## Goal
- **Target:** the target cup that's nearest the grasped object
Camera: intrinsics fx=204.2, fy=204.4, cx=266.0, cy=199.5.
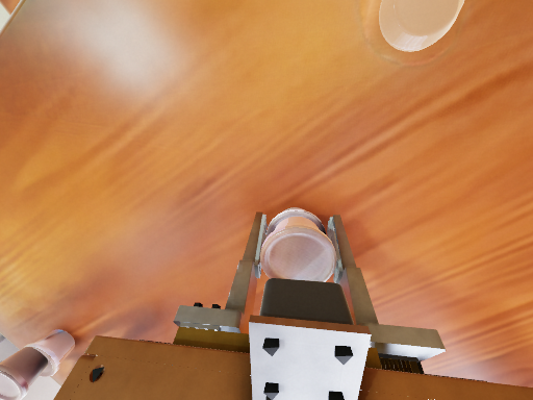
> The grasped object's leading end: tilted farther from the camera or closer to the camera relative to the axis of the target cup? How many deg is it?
6° closer
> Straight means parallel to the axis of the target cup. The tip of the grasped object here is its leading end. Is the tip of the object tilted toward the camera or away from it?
toward
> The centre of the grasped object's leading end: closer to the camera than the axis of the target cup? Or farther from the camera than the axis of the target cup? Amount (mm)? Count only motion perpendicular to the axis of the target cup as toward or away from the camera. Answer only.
4 mm closer
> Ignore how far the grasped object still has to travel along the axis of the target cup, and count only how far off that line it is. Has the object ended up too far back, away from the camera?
No
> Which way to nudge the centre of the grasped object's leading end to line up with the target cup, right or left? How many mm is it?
1 mm left
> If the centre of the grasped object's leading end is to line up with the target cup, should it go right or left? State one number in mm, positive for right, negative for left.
-1
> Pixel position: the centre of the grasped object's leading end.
(296, 236)
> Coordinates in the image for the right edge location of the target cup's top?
(327, 238)
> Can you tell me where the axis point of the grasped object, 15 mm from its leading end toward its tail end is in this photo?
(297, 250)
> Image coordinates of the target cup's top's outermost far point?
(297, 266)
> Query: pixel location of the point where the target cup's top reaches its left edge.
(265, 241)
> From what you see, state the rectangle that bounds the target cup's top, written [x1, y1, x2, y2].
[265, 211, 326, 266]
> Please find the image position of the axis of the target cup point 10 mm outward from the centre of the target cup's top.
(296, 247)
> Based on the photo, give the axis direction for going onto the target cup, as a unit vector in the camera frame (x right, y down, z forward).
[0.11, -0.28, 0.96]
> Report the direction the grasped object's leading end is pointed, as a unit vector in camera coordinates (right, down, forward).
[0.12, -0.37, 0.92]
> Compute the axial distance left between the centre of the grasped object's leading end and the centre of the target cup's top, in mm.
4
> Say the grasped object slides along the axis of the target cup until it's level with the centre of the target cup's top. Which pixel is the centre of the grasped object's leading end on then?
(296, 233)
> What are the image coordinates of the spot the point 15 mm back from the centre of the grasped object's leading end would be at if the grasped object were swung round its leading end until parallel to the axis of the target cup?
(297, 247)
